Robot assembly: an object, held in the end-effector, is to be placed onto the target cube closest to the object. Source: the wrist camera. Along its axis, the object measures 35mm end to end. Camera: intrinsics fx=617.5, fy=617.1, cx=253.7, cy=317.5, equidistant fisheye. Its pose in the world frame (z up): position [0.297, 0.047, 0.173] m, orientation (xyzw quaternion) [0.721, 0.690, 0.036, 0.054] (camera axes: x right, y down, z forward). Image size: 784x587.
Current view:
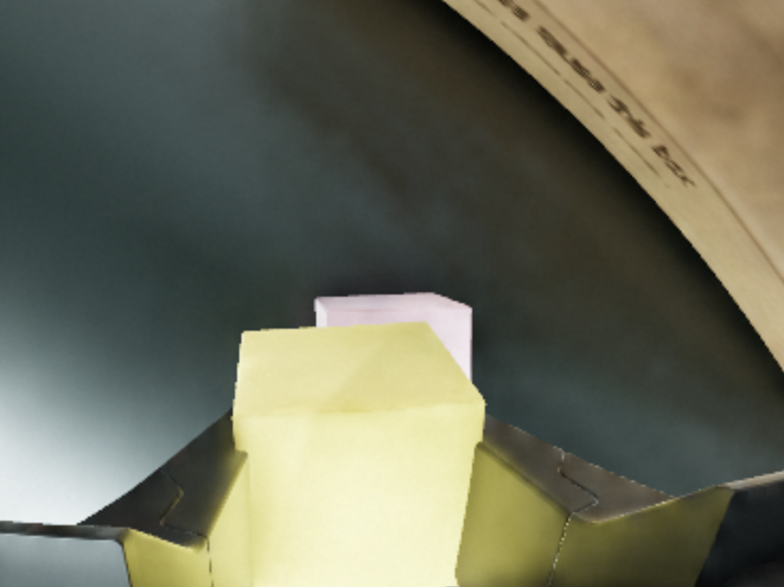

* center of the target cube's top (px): (401, 382)
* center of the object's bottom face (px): (337, 407)
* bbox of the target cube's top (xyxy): [325, 304, 472, 458]
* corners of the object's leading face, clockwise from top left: (241, 330), (427, 319), (420, 474), (254, 485)
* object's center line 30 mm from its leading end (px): (356, 494)
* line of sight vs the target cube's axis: 18 degrees
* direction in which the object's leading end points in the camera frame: [0.03, -0.31, 0.95]
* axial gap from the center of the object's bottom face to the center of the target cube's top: 22.2 mm
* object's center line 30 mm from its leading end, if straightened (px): (359, 461)
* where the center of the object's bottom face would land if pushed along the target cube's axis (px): (327, 381)
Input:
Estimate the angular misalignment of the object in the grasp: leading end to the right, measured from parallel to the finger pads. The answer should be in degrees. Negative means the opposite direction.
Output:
0
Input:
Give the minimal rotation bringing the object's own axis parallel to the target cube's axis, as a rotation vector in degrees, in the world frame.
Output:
[-1, -11, 0]
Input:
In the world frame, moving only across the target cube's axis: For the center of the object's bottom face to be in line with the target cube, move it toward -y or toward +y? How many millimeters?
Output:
+y, 17.5 mm
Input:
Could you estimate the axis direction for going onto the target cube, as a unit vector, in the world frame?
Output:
[0.00, 0.00, -1.00]
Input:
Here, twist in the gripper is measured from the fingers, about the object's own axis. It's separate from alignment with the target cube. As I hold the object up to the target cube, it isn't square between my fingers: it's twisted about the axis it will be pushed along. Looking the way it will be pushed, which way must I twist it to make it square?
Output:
Clockwise
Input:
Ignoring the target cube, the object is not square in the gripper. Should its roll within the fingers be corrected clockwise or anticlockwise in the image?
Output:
Clockwise
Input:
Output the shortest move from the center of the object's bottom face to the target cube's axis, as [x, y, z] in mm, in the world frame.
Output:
[1.1, 17.5, 0.0]
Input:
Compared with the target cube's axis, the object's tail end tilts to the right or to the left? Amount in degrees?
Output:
0 degrees
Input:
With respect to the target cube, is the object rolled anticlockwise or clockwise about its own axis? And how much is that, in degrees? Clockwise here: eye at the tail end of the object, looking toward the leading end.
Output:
anticlockwise, 1 degree
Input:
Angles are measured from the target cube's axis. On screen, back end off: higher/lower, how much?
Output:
Lower, 11°
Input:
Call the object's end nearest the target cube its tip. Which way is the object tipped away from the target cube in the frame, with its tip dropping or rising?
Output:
rising
